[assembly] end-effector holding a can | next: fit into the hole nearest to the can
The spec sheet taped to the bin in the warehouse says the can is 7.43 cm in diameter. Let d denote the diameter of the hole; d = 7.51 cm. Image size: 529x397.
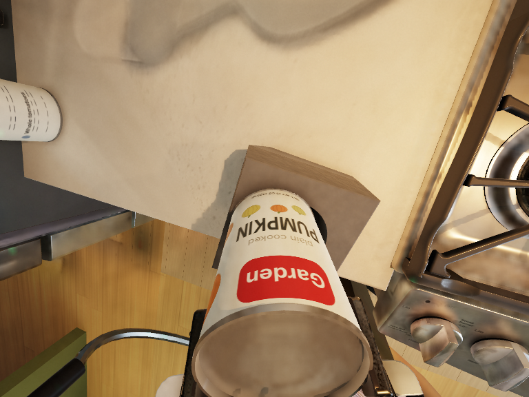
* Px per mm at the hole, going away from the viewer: 0.9
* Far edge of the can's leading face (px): (276,260)
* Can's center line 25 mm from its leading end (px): (273,244)
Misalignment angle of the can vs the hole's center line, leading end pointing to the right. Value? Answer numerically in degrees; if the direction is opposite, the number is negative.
0
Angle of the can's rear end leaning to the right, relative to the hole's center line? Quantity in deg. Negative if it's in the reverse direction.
0
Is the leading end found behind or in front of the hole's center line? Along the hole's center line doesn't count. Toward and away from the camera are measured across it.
In front
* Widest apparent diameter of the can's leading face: 84 px
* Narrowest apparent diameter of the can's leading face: 72 px
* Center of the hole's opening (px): (286,238)
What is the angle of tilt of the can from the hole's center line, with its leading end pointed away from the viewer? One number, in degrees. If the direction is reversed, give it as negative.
0
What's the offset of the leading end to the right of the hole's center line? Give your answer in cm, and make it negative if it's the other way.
-1.12
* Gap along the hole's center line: 0.29 cm
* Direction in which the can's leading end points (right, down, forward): [0.00, -0.42, 0.91]
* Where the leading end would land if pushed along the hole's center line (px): (272,225)
